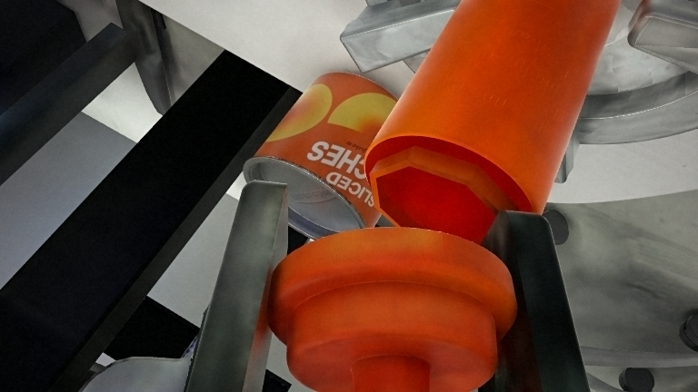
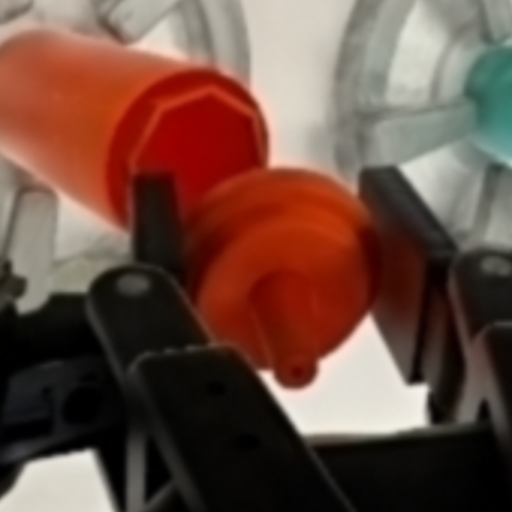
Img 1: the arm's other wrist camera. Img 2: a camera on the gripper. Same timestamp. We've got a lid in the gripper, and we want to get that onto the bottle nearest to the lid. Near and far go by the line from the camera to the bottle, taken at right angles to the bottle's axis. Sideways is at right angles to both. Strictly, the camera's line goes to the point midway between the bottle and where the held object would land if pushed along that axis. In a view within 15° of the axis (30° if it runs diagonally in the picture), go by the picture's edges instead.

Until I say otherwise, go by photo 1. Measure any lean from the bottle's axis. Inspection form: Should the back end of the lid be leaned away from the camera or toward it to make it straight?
The back end should be leaned 11° away from the camera.

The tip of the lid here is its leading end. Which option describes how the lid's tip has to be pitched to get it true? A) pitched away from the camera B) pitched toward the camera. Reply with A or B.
B
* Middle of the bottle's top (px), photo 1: (435, 214)
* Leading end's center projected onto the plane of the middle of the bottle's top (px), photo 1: (447, 181)

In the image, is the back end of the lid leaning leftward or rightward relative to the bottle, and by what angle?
Rightward, 25°

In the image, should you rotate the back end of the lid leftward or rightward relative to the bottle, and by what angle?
Leftward, 25°
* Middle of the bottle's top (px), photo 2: (201, 166)
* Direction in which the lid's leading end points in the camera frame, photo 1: [0.05, -0.78, 0.62]

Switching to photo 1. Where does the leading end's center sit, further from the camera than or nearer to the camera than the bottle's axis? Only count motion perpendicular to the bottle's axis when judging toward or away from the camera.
Nearer

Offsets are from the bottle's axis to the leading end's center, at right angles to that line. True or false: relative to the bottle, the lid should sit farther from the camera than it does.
True
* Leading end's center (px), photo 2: (273, 262)
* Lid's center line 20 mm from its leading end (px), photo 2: (292, 327)
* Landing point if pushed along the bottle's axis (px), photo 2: (204, 228)
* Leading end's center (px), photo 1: (389, 292)
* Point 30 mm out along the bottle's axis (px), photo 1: (362, 356)
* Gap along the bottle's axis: 22.5 mm
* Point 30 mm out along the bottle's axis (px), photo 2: (297, 204)
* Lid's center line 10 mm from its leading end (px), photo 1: (389, 359)
